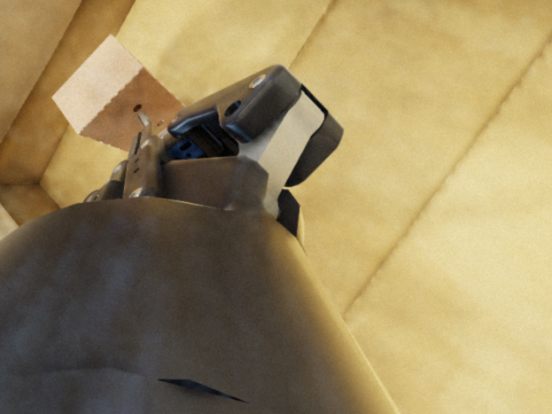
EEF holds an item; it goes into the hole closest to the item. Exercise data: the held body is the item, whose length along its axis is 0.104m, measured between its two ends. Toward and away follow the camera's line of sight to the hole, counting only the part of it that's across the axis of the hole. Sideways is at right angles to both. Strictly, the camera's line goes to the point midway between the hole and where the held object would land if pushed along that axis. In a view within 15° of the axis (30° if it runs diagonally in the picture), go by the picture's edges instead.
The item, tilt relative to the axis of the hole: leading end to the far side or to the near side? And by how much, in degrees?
Can't tell exactly from this view: probably between 8.0 degrees to the near side and 23.0 degrees to the far side. A closer look or another angle would help.
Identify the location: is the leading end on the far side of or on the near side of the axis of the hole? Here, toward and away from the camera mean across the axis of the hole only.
far side
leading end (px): (141, 113)
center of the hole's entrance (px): (137, 108)
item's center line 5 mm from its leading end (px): (144, 119)
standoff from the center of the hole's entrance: 2 mm
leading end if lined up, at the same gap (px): (139, 110)
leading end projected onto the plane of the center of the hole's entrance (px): (139, 111)
